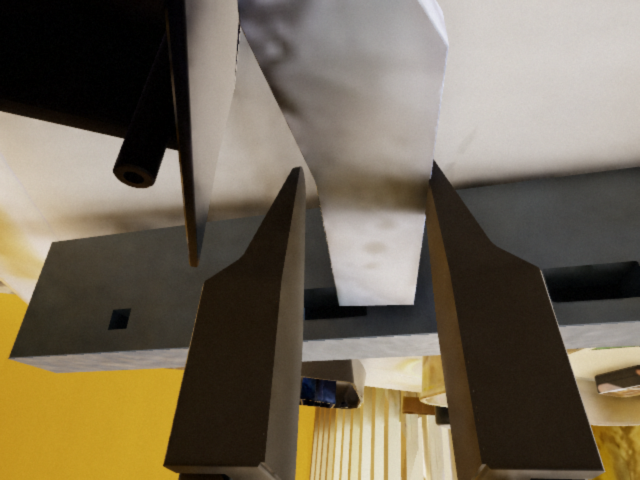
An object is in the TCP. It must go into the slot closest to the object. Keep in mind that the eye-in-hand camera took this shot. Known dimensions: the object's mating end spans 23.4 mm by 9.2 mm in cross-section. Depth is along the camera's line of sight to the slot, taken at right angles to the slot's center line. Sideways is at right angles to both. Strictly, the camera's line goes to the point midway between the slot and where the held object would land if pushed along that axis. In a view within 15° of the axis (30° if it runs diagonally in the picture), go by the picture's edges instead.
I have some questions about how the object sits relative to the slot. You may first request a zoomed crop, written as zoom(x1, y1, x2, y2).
zoom(230, 130, 500, 400)
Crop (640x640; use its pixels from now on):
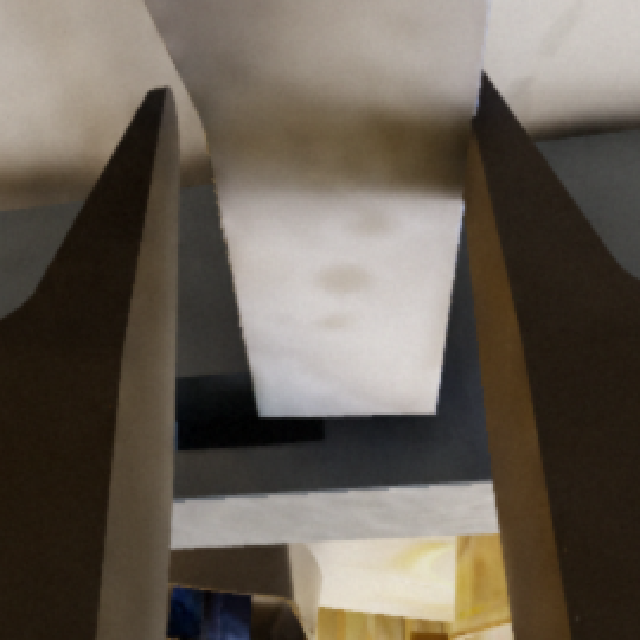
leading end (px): (344, 386)
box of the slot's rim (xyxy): [142, 365, 324, 453]

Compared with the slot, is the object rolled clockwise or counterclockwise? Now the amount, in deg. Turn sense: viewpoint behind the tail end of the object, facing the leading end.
clockwise, 1°

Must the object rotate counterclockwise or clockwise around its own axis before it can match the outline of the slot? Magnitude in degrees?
counterclockwise, 1°

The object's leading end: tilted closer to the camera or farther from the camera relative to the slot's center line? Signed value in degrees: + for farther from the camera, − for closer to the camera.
0
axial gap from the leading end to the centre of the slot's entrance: 2.2 mm

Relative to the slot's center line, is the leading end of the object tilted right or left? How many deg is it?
left, 6°

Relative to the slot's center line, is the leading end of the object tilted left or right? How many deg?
left, 6°
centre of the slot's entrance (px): (231, 409)

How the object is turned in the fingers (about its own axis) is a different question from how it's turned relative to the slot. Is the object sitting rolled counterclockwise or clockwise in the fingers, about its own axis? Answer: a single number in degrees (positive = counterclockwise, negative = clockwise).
-1
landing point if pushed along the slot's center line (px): (346, 392)
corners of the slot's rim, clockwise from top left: (146, 380), (321, 365), (324, 441), (142, 453)
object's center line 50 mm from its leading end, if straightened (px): (268, 176)
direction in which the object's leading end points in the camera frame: [0.15, 0.53, 0.83]
